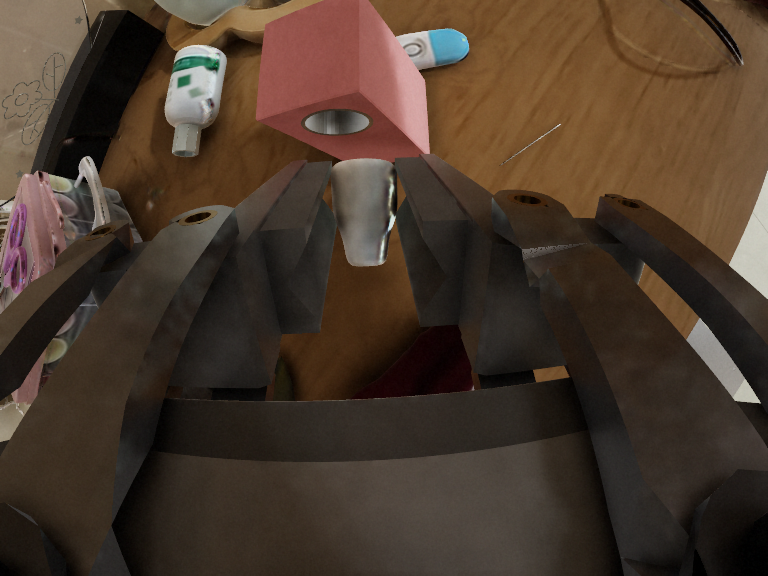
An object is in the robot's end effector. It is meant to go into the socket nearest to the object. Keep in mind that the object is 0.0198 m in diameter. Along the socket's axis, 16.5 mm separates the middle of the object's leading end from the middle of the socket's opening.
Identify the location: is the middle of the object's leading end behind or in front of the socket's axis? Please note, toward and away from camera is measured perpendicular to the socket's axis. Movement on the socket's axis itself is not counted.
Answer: in front
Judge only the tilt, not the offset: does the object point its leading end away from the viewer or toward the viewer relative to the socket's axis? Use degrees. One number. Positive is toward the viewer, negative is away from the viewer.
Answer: 3
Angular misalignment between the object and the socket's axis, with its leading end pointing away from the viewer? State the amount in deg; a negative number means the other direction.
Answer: -3
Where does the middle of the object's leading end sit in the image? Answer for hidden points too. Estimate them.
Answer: (363, 165)
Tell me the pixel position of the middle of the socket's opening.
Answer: (337, 123)
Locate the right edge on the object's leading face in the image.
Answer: (395, 164)
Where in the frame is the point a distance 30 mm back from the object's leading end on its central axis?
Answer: (365, 265)
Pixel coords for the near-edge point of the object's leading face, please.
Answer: (364, 156)
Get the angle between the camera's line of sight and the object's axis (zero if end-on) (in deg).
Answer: 76°
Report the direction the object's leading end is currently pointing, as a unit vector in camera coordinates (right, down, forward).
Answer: [-0.02, -0.99, -0.10]
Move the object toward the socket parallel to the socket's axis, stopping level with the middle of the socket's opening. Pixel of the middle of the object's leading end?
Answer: (362, 115)
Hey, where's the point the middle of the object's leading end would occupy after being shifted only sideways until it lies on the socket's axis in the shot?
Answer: (337, 171)
